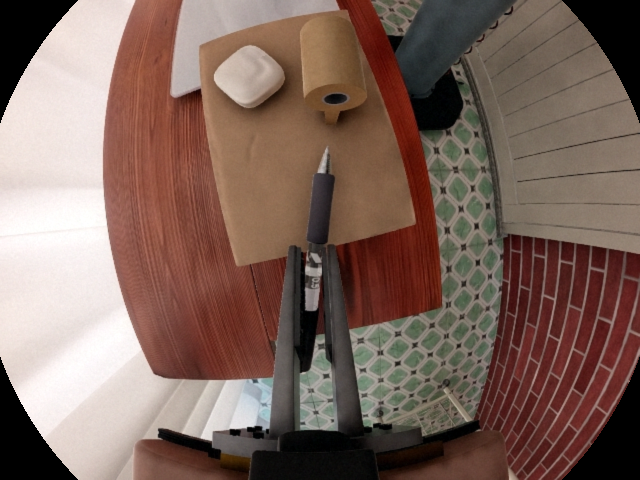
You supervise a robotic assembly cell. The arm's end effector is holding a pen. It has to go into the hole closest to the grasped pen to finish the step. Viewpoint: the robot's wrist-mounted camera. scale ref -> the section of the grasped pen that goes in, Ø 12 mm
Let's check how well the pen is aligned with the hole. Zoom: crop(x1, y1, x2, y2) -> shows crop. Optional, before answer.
crop(230, 80, 410, 260)
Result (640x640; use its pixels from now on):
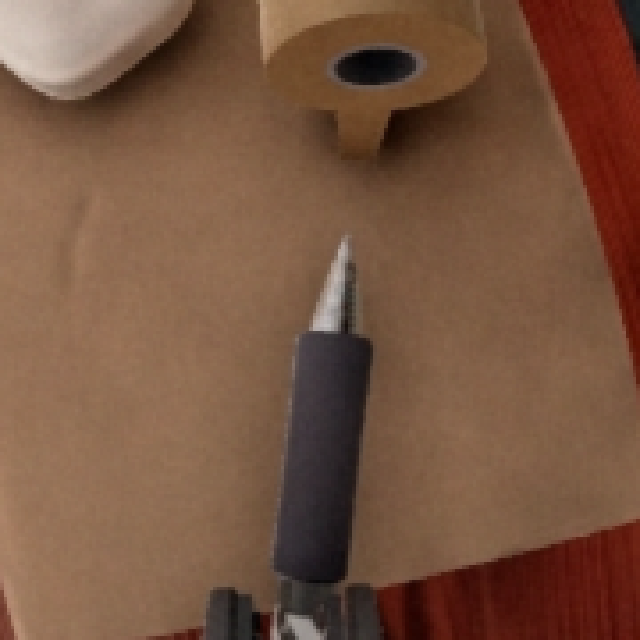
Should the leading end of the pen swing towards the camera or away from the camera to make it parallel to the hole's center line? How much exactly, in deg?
3.5° away
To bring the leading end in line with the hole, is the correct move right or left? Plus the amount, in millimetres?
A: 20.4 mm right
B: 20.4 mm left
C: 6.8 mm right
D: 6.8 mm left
C
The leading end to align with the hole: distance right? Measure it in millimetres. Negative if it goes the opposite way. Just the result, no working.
+6.8
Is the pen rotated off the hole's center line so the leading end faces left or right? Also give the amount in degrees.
10.8° right
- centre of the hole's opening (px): (376, 67)
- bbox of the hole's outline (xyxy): [334, 48, 417, 85]
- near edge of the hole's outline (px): (375, 48)
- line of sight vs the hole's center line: 62.0°
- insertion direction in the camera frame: [-0.07, -0.99, -0.11]
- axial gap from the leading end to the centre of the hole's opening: 29.2 mm
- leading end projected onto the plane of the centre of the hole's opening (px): (333, 66)
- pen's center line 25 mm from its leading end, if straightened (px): (360, 394)
